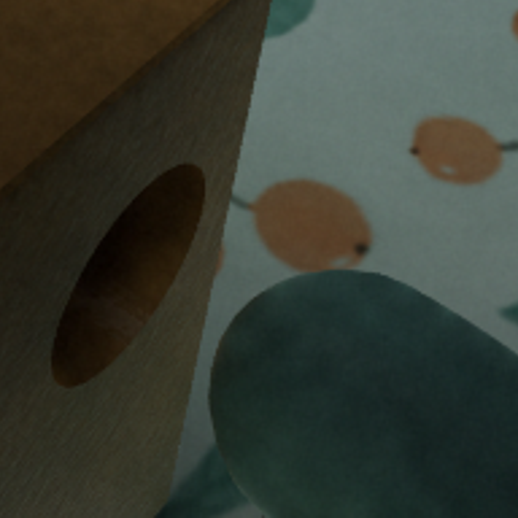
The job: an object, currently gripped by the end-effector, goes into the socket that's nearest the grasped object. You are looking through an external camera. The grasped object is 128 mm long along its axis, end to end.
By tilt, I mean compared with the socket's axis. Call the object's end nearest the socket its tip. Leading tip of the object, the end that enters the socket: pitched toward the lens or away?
Away

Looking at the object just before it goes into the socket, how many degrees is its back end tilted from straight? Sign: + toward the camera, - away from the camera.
+6°

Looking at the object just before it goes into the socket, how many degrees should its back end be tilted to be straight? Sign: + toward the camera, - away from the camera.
-6°

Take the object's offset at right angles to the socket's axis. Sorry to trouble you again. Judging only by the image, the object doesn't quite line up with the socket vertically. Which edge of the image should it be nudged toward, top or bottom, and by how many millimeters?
Bottom, 1.9 mm

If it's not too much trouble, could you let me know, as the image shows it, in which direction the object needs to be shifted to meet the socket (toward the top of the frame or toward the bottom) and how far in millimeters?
Toward the bottom of the frame, 1.9 mm

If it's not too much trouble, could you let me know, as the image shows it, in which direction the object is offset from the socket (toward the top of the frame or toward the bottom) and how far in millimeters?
Toward the top of the frame, 1.9 mm

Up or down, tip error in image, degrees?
Up 3°
